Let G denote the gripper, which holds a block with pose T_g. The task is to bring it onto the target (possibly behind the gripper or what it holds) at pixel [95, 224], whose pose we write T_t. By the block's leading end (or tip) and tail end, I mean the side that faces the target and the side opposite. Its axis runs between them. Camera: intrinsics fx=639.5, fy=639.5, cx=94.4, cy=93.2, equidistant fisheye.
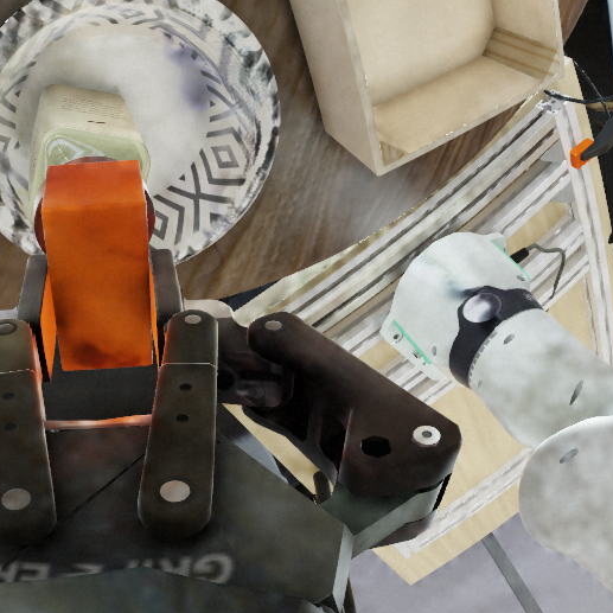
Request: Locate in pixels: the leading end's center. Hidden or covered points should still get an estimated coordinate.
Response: [99, 243]
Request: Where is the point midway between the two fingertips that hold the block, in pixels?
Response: [101, 281]
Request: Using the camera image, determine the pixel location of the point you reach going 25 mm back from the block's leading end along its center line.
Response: [100, 287]
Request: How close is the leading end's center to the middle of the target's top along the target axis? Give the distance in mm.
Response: 18.4 mm
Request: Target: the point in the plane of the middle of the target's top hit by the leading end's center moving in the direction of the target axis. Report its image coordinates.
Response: [94, 217]
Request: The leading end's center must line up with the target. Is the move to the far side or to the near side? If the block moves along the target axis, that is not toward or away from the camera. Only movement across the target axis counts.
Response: Far side
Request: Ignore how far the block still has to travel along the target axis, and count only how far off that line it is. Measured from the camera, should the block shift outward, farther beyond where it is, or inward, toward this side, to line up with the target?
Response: Outward
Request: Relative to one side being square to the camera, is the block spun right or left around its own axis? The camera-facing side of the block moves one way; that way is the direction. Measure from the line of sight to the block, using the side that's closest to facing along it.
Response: Left
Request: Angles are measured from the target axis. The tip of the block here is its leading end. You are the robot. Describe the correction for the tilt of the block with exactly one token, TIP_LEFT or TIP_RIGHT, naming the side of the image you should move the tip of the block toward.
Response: TIP_LEFT
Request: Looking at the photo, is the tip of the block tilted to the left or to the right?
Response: To the right.
